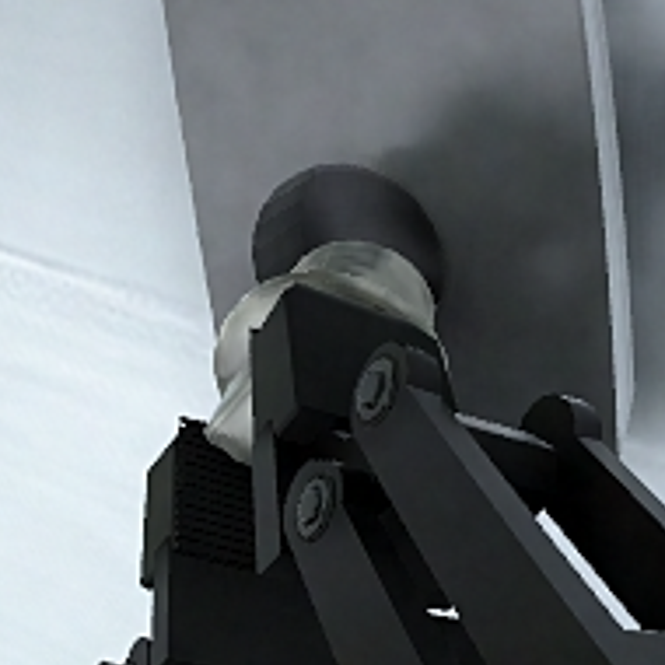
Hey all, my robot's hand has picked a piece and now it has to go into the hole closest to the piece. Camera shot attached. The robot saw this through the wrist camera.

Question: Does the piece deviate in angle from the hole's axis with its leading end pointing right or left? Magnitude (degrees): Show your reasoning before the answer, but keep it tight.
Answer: Leading end at [360, 303]
10 mm back along its center line: [343, 345]
If it were straight, that would be at [332, 332]
The difference has a component of 10.8 px right
At about 7.87 px/mm, that's 10.8 / 7.87 = 1.4 mm
Its rear end leans asin(1.4 / 10) = 8° that way, so its leading end points left
=> left, 8°
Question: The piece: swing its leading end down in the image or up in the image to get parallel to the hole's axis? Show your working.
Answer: Leading end at [360, 303]
10 mm back along its center line: [343, 345]
If it were straight, that would be at [332, 332]
The difference has a component of 12.5 px down in the image
At about 7.54 px/mm, that's 12.5 / 7.54 = 1.7 mm
Its rear end leans asin(1.7 / 10) = 10° that way, so its leading end points up in the image
=> down
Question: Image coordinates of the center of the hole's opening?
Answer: [344, 263]
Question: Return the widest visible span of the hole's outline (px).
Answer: 205 px
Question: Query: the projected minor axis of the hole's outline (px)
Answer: 182 px
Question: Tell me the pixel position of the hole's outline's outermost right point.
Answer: [444, 275]
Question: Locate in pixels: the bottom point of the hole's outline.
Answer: [344, 357]
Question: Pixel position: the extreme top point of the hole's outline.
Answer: [345, 163]
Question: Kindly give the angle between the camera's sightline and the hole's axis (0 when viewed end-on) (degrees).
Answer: 28°
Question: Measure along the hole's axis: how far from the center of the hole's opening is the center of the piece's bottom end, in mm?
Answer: 7.5 mm
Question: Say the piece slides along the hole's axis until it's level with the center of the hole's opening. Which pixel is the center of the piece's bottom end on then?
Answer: [378, 285]
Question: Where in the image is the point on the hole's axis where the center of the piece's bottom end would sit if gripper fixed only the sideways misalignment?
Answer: [324, 281]
